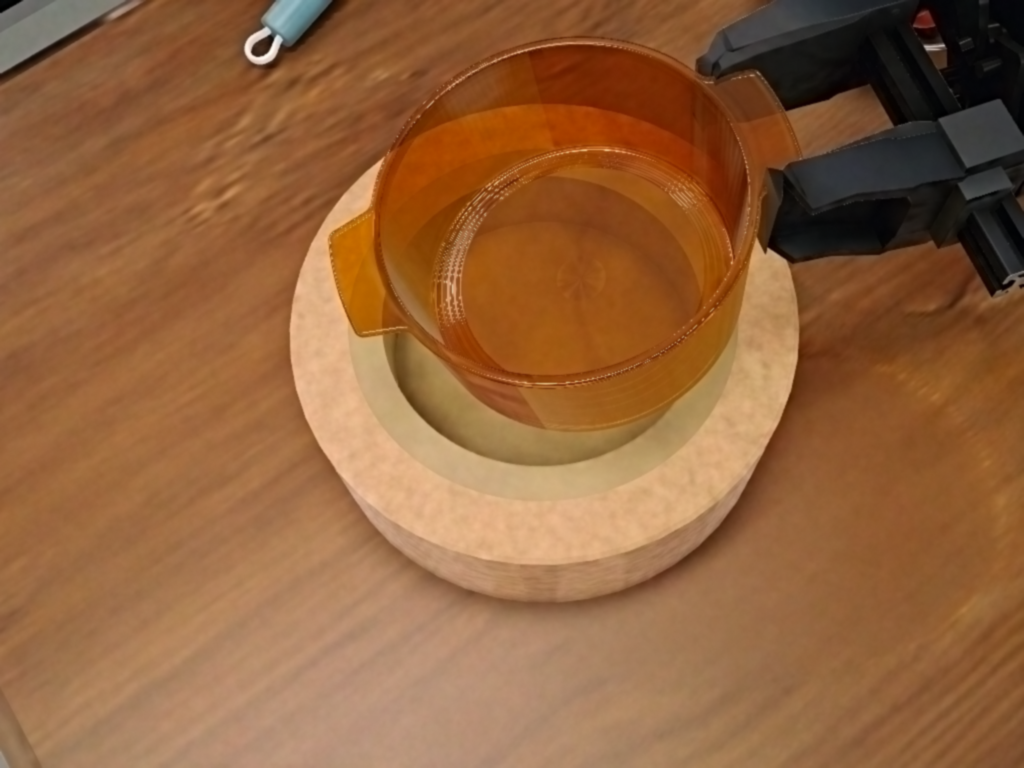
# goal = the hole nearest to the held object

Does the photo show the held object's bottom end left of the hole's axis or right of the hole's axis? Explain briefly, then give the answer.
Bottom at [582, 282], hole at [541, 313]
Gap along the axis ≈ 14.5 mm
Pushed straight in, it lands at [581, 308]
Its miss has a component of 40.2 px right
Scale that way ≈ 3.87 px/mm
Offset = 40.2 / 3.87 = 10.4 mm
Answer: Right
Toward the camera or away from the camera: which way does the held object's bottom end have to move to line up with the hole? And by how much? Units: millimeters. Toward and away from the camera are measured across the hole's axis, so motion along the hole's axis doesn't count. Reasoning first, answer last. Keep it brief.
Bottom at [582, 282], hole at [541, 313]
Gap along the axis ≈ 14.5 mm
Pushed straight in, it lands at [581, 308]
Its miss has a component of 4.3 px away from the camera
Scale that way ≈ 3.48 px/mm
Offset = 4.3 / 3.48 = 1.2 mm
Answer: Toward, 1.2 mm
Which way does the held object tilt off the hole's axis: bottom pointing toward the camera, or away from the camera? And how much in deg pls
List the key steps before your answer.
If it were straight, the held object would be seen about 28° from end-on
It's seen about 26° from end-on
Its top leans 28 - 26 = 2° toward the camera, so its bottom points away from the camera
Answer: Away, 2°
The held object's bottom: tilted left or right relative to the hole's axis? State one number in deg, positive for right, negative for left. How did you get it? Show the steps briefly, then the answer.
Bottom at [582, 282]
30 mm back along its center line: [565, 223]
If it were straight, that would be at [583, 218]
The difference has a component of 18.8 px left
At about 4.54 px/mm, that's 18.8 / 4.54 = 4.1 mm
Its top leans asin(4.1 / 30) = 8° that way, so its bottom points right
Answer: +8
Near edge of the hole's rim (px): [542, 466]
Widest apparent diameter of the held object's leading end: 319 px
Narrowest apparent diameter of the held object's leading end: 285 px
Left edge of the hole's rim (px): [382, 315]
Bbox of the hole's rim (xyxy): [382, 175, 703, 466]
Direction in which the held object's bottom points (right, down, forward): [0.19, 0.34, 0.92]
